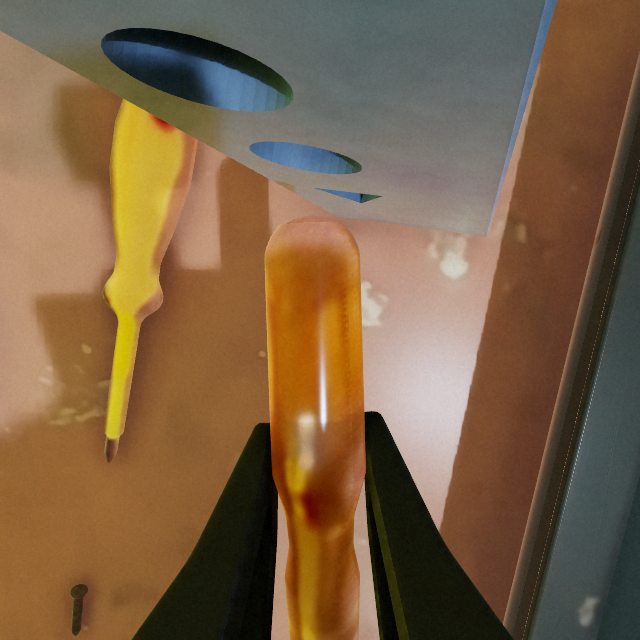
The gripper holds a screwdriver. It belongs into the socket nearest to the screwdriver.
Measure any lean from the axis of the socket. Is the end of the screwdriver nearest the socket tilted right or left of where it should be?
left
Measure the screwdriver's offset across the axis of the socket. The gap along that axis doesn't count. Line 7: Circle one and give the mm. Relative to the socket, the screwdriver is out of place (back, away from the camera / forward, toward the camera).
Forward, toward the camera, 2.1 mm
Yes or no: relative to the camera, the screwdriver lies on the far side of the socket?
No
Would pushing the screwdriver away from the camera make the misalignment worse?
No
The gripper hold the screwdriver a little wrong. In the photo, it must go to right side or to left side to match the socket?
Left side
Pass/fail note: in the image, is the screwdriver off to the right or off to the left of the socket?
Off to the right
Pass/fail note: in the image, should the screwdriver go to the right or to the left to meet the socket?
To the left
